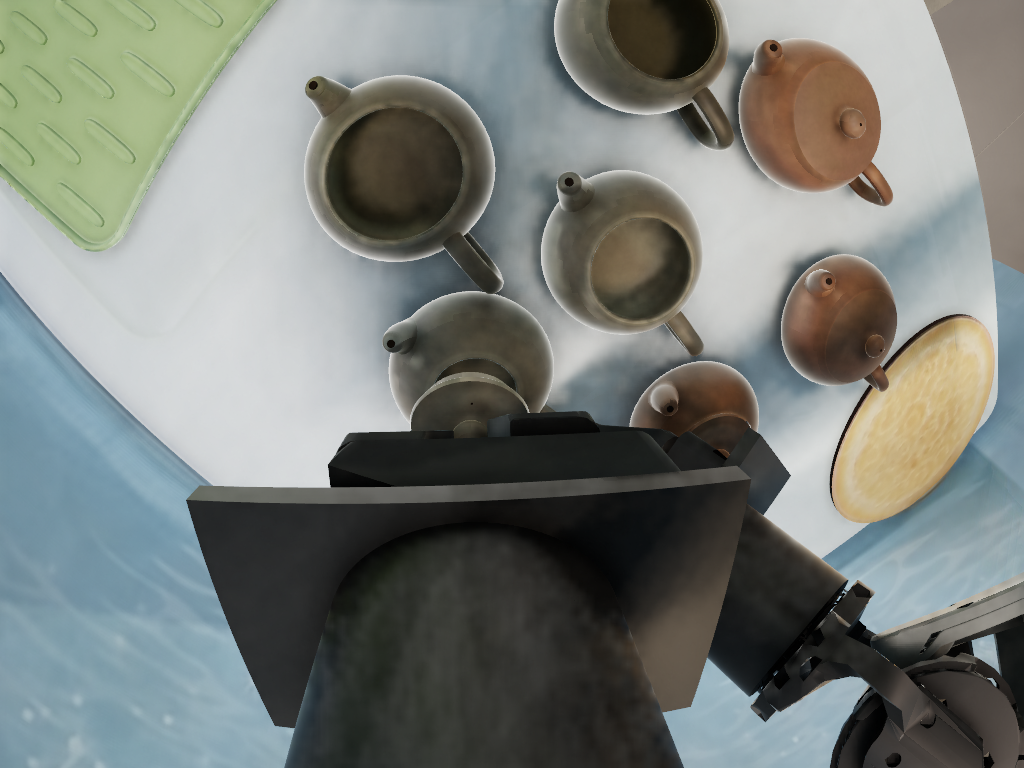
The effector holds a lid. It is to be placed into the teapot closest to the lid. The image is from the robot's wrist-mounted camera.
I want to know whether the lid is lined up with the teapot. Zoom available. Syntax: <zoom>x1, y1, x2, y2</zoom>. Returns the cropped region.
<zoom>330, 250, 570, 490</zoom>
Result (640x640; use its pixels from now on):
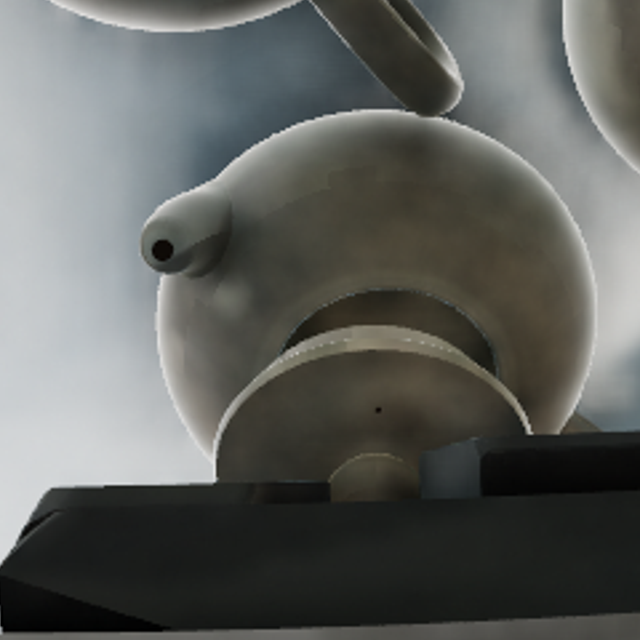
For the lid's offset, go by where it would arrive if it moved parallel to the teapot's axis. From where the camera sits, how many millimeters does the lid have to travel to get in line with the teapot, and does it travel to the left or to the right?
2.6 mm, to the right
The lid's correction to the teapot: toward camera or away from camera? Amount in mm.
Away from camera, 16.0 mm.
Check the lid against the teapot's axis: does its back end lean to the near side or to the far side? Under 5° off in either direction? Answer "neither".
Far side
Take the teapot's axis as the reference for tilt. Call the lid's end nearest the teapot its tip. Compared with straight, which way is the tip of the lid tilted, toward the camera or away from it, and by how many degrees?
Toward the camera, 10°
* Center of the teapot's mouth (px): x=386, y=394
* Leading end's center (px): x=371, y=421
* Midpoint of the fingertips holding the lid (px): x=376, y=514
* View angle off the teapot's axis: 31°
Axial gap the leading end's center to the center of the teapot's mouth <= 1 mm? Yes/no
No
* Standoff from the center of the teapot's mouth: 33.6 mm
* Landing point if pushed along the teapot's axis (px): x=362, y=313
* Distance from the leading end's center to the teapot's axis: 16.2 mm
